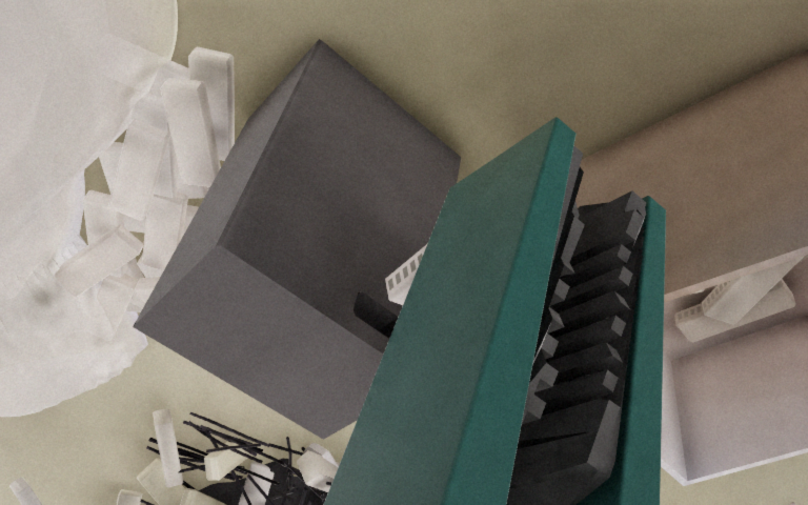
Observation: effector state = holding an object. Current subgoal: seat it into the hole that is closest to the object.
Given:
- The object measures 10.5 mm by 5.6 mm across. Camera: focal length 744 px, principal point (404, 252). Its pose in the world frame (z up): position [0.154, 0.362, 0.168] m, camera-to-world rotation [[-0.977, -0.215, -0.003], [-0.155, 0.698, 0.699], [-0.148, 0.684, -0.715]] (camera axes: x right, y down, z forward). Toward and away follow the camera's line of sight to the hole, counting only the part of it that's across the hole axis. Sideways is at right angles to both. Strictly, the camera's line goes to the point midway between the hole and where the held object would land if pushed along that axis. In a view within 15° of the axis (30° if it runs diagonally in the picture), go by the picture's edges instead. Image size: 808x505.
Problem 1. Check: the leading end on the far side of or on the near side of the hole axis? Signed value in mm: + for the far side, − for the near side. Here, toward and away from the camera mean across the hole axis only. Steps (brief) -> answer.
Leading end at (405, 297), hole at (377, 316)
Gap along the axis ≈ 12.6 mm
Pushed straight in, it lands at (363, 326)
Its miss has a component of 16.7 px to the near side
Scale that way ≈ 3.33 px/mm
Offset = 16.7 / 3.33 = 5.0 mm
=> -5.0
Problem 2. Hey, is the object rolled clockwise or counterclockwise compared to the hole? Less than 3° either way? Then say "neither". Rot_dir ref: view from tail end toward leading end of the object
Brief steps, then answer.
Across its leading end, its midline runs from (402, 285) to (407, 310)
Matched to the hole, that would run from (406, 287) to (403, 308)
So it's rolled about 19° counterclockwise
=> Counterclockwise
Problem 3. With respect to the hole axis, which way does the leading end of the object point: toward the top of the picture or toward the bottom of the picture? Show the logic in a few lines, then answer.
Leading end at (405, 297)
10 mm back along its center line: (441, 269)
If it were straight, that would be at (441, 273)
The difference has a component of 3.1 px toward the top of the picture
At about 5.58 px/mm, that's 3.1 / 5.58 = 0.6 mm
Its tail end leans asin(0.6 / 10) = 3° that way, so its leading end points toward the bottom of the picture
=> Down
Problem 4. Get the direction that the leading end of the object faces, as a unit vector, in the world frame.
[0.52, 0.85, 0.10]
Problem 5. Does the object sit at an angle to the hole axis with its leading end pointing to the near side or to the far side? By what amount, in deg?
Near side, 5°
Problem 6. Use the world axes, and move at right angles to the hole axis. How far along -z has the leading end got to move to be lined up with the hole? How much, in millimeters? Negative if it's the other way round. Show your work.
Move toward the bottom of the picture ≈ -0.1 mm, along [-0.73, 0.45, 0.52]
Move to the far side ≈ 5.0 mm, along [-0.44, 0.27, -0.86]
z: -0.1 × 0.52 + 5.0 × -0.86 = -4.4 mm
=> 4.4
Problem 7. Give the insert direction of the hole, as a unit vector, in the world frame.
[0.53, 0.85, 0.00]
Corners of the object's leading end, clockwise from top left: (381, 277), (423, 293), (428, 317), (386, 302)
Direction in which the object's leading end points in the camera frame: [-0.65, 0.55, 0.52]
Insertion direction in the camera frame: [-0.65, 0.48, 0.59]
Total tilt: 6°
